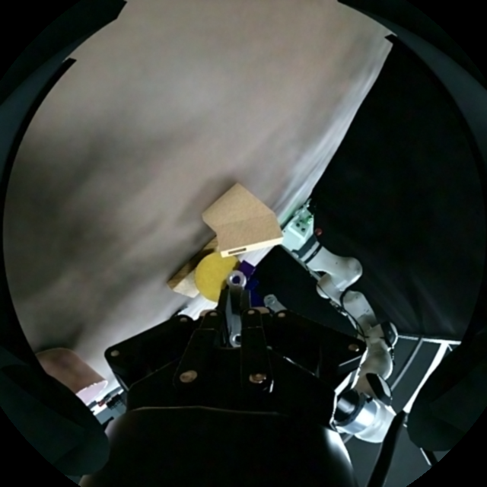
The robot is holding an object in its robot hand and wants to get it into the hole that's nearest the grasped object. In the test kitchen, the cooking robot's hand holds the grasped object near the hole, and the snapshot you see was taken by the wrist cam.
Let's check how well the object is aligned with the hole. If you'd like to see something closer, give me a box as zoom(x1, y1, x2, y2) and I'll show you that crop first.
zoom(160, 230, 300, 370)
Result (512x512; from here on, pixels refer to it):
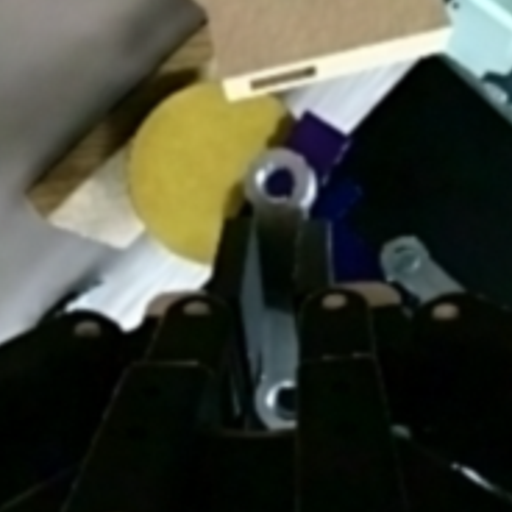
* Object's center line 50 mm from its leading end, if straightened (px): (330, 357)
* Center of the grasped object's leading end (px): (278, 149)
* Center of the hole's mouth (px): (283, 78)
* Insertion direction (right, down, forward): [-0.24, -0.88, 0.41]
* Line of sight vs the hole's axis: 67 degrees

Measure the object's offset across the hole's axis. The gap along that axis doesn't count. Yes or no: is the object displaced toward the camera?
Yes

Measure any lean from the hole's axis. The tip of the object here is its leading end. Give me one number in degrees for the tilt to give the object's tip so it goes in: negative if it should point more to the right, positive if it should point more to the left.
+11°

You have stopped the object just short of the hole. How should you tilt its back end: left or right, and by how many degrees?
Right, 11°

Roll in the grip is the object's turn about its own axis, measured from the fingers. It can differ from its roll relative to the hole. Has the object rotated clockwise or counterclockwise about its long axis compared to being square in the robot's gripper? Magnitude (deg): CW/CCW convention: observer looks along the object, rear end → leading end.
Counterclockwise, 10 degrees

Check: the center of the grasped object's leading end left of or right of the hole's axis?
Left

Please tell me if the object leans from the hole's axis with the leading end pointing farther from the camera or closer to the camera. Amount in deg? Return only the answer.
Closer, 9 degrees

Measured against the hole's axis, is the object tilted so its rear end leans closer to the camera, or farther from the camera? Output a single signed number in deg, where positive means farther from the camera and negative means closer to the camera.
9
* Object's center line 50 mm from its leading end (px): (288, 360)
